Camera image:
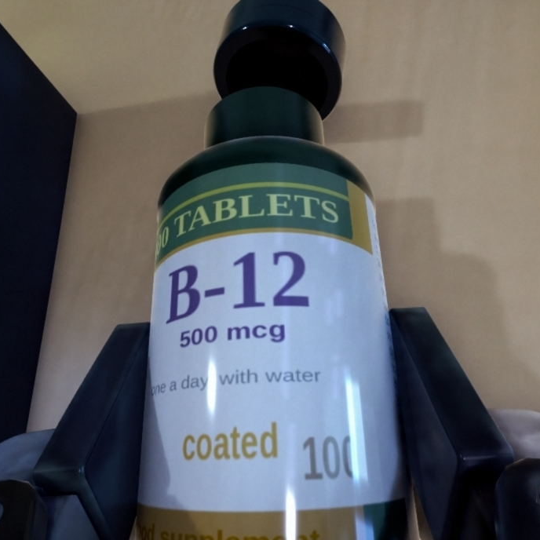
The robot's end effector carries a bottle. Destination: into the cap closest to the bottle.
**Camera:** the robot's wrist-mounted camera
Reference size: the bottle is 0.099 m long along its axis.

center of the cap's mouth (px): (276, 87)
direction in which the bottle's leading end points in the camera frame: [-0.03, -0.94, 0.34]
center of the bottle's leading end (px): (263, 135)
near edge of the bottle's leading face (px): (272, 86)
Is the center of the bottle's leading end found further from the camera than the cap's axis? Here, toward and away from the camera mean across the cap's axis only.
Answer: no
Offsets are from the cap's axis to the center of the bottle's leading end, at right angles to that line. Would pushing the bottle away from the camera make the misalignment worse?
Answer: No
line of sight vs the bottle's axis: 48°
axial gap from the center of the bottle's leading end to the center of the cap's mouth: 27 mm
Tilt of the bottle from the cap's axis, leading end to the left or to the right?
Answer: left
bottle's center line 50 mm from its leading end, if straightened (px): (229, 315)
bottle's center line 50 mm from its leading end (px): (269, 317)
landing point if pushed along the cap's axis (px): (278, 61)
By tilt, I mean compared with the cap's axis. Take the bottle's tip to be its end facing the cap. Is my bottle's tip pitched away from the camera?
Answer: Yes.
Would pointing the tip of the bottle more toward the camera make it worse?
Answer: No
